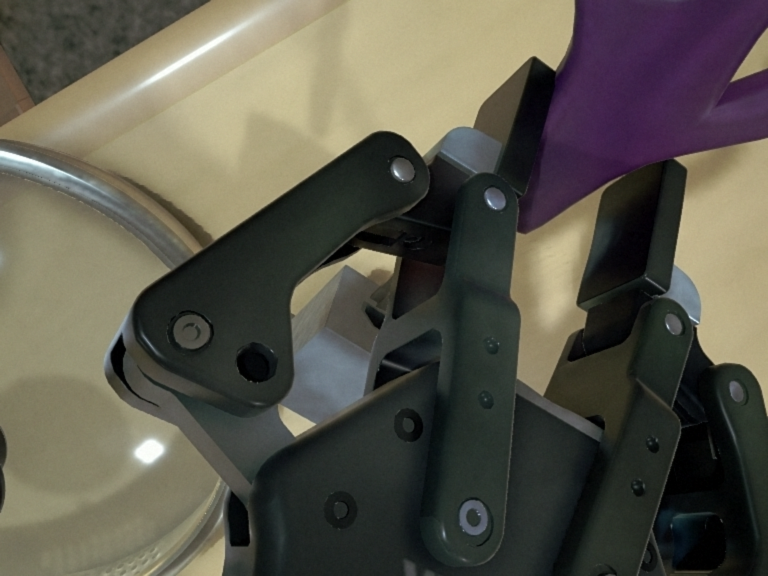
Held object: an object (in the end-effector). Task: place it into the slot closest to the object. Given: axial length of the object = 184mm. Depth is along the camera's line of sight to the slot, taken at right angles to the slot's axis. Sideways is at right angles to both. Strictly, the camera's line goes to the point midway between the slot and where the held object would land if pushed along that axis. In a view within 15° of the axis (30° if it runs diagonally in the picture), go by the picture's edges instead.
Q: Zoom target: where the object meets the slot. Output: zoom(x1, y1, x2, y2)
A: zoom(320, 260, 440, 380)
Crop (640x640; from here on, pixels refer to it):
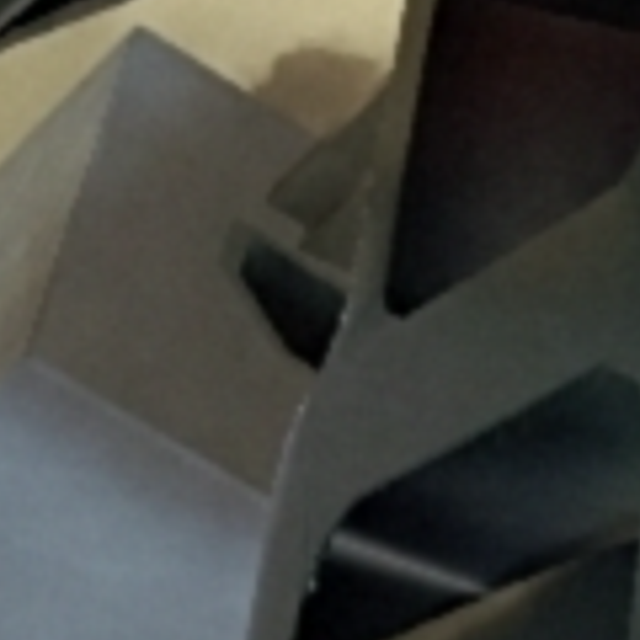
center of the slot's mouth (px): [334, 333]
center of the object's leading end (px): [321, 243]
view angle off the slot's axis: 47°
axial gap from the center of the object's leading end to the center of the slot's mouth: 2.3 mm
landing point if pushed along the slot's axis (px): [301, 262]
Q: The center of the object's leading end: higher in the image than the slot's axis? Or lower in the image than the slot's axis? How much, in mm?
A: higher, 4.7 mm
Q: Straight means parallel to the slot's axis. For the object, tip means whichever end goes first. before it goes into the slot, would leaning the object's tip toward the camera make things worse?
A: no
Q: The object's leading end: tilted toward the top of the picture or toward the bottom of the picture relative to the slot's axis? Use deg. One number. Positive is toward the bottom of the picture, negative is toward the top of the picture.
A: 0
